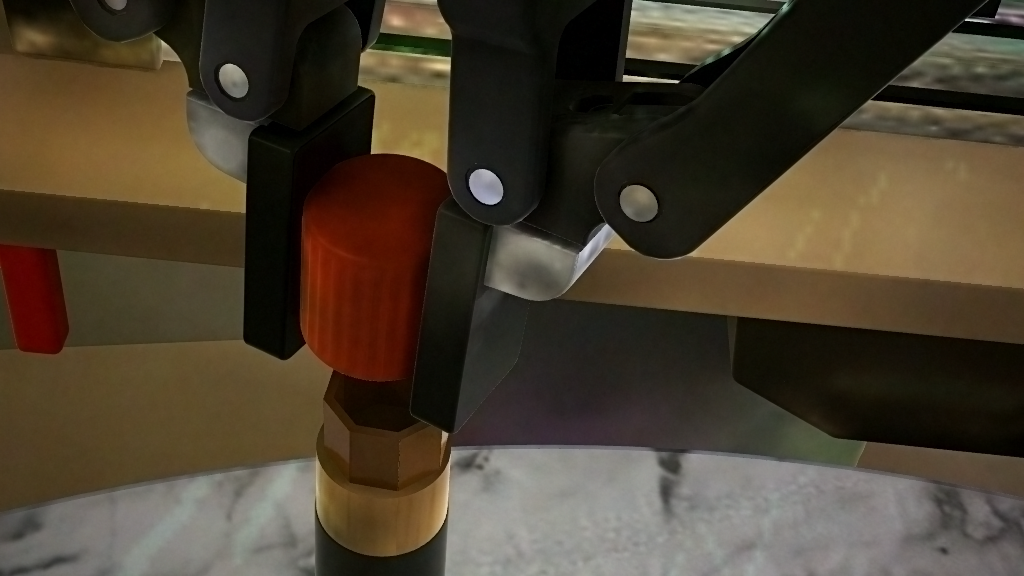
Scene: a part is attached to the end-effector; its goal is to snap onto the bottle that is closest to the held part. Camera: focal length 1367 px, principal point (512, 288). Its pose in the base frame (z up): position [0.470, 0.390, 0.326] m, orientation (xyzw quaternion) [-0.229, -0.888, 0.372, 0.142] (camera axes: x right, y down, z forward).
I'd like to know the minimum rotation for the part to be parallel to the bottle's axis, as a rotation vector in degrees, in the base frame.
[2, -1, 0]
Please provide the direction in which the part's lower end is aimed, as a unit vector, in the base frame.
[-0.02, -0.04, -1.00]
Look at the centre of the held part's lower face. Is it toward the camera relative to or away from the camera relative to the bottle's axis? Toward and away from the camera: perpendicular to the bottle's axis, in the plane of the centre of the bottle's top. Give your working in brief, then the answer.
Lower end at (379, 319), bottle at (387, 390)
Gap along the axis ≈ 9.5 mm
Pushed straight on, it lands at (378, 365)
Its miss has a component of 25.1 px away from the camera
Scale that way ≈ 4.99 px/mm
Offset = 25.1 / 4.99 = 5.0 mm
Answer: away
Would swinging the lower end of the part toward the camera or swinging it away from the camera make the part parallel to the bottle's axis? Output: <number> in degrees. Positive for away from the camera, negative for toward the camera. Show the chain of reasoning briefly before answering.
If it were straight, the part would be seen about 45° from end-on
It's seen about 43° from end-on
Its top leans 45 - 43 = 2° toward the camera, so its lower end points away from the camera
Answer: -2
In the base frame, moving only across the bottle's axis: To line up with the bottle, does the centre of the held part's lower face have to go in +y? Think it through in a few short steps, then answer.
Move right ≈ 1.5 mm, along [-0.88, 0.47, 0.00]
Move away from the camera ≈ -5.0 mm, along [-0.47, -0.88, 0.00]
y: 1.5 × 0.47 + -5.0 × -0.88 = 5.1 mm
Answer: yes
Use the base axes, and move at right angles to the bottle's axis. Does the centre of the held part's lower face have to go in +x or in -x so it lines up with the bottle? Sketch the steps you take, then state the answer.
Move right ≈ 1.5 mm, along [-0.88, 0.47, 0.00]
Move away from the camera ≈ -5.0 mm, along [-0.47, -0.88, 0.00]
x: 1.5 × -0.88 + -5.0 × -0.47 = 1.0 mm
Answer: +x
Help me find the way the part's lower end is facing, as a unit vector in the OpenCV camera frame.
[-0.08, 0.69, 0.72]
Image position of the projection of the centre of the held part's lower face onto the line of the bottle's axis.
(389, 345)
